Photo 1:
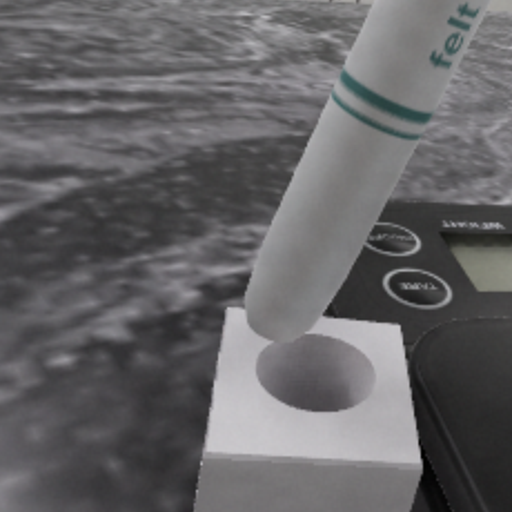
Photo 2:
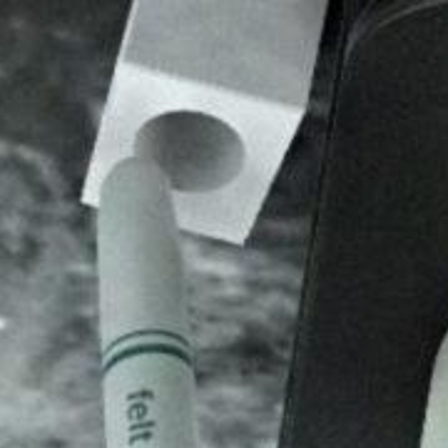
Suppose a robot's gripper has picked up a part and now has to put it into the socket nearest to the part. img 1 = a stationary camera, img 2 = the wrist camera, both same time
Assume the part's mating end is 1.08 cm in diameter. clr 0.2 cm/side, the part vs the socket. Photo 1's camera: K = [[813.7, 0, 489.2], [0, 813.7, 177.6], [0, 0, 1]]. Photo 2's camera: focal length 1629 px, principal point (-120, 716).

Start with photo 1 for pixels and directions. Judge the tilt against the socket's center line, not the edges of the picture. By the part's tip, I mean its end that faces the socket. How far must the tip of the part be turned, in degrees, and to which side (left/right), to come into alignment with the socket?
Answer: 13 degrees, right
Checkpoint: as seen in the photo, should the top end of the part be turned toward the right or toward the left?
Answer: left
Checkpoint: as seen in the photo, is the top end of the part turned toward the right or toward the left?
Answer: right
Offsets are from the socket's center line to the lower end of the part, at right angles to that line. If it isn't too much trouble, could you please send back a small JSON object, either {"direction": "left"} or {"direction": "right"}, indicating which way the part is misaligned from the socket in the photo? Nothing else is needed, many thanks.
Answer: {"direction": "left"}
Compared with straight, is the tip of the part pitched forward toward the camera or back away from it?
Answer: The tip is pitched forward toward the camera.
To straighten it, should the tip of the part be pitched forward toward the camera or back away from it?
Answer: The tip should be pitched back away from the camera.
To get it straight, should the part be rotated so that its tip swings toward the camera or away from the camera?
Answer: Away from the camera
